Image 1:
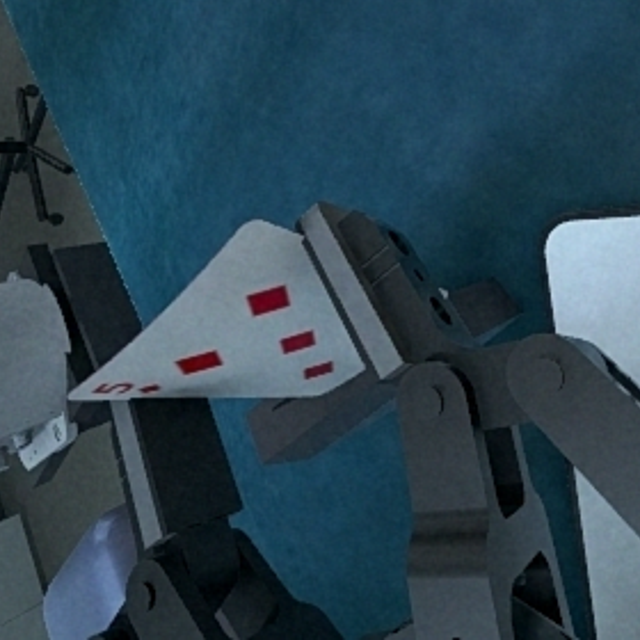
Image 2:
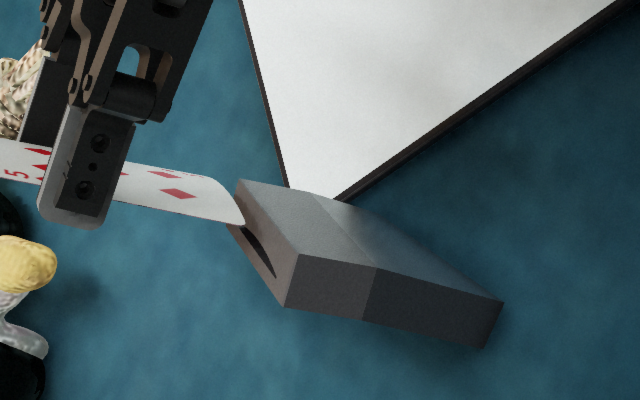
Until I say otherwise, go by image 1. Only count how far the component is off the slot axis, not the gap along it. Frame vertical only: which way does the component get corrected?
Toward the bottom

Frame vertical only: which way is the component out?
Toward the top

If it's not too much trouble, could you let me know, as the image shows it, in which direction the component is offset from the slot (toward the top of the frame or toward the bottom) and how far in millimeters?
Toward the top of the frame, 7.3 mm

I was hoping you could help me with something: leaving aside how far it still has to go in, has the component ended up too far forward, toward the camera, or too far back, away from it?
forward

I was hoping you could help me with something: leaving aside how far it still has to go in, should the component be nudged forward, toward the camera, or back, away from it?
back

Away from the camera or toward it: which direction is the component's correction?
Away from the camera.
